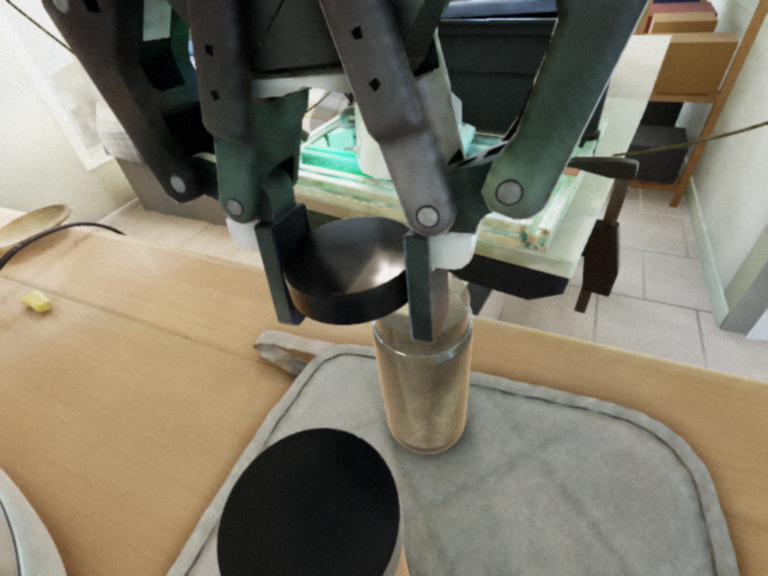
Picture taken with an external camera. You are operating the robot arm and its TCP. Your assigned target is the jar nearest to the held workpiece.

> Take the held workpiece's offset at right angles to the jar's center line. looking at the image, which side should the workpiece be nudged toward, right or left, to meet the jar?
right

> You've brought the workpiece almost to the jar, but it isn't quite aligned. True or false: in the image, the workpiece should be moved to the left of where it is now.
False

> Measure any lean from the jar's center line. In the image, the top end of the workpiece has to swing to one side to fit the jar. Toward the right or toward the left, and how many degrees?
Toward the right, 2°

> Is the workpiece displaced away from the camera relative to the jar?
No

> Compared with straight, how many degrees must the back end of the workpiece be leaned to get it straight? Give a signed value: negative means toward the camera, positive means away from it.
-3°

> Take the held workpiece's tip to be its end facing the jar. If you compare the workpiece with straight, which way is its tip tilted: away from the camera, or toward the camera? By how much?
Toward the camera, 3 degrees
